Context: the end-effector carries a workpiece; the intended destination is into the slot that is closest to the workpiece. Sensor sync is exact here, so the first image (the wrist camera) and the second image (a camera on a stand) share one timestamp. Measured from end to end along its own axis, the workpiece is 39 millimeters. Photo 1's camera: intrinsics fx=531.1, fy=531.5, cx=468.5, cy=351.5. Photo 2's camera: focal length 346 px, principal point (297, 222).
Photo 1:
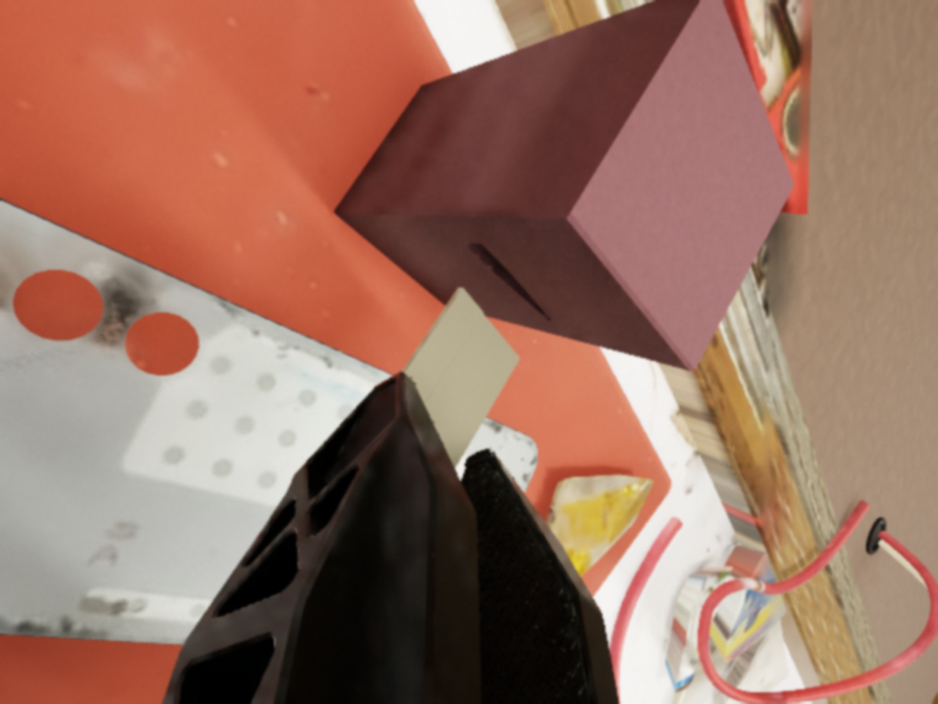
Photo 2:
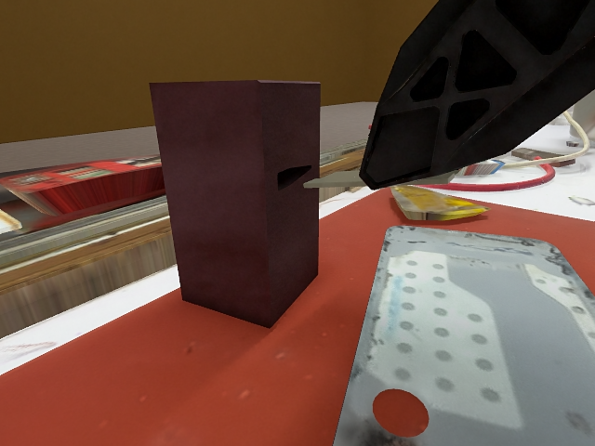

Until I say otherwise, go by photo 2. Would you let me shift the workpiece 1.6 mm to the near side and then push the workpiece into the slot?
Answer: No. Swing the workpiece's back end 7° toward the bottom of the picture and 10° to the far side, pivoting on its leading end. Then make that move, and guide it straight in.
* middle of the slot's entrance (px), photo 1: (513, 284)
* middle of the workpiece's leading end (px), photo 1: (491, 324)
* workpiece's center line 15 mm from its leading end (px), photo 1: (448, 393)
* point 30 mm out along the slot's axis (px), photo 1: (422, 431)
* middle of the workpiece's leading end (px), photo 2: (320, 178)
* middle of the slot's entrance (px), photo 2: (296, 173)
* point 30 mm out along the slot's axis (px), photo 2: (393, 183)
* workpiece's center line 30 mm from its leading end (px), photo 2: (419, 174)
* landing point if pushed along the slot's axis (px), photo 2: (298, 176)
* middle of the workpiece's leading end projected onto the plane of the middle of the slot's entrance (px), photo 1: (514, 288)
